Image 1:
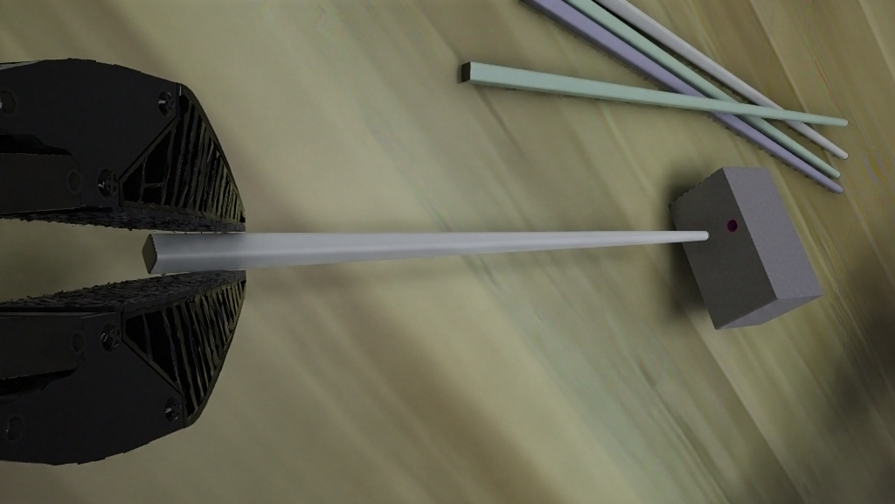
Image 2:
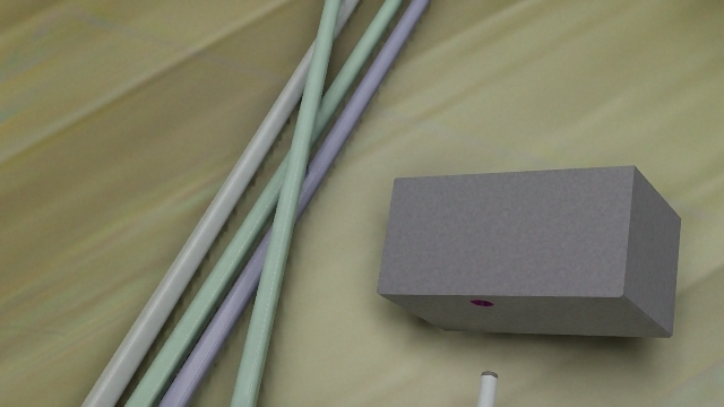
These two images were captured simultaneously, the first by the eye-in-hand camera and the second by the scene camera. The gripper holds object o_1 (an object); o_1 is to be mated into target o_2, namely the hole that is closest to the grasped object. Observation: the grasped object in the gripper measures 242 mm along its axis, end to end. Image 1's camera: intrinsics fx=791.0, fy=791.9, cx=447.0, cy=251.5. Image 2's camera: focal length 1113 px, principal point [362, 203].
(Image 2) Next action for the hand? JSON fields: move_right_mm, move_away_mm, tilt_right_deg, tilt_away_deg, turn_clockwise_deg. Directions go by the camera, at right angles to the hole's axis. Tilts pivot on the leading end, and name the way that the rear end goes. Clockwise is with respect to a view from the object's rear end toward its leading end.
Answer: {"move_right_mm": -4.0, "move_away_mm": 0.1, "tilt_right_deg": 0, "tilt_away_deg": 11, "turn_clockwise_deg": 0}
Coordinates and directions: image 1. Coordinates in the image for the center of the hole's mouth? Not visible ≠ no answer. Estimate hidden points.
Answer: [732, 225]
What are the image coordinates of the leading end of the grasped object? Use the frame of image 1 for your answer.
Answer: [705, 235]
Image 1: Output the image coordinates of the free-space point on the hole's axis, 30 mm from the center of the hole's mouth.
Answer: [684, 226]
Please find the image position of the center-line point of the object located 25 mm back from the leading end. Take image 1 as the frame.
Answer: [672, 236]
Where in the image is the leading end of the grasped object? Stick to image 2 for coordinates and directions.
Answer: [489, 373]
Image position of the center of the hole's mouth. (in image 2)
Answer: [481, 303]
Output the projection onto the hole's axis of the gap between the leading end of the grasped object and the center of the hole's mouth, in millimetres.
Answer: 17.1 mm
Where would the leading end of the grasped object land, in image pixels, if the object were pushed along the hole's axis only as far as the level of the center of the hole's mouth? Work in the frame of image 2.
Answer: [498, 305]
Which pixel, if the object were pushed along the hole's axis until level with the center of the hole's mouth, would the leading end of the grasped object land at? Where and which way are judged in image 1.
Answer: [732, 234]
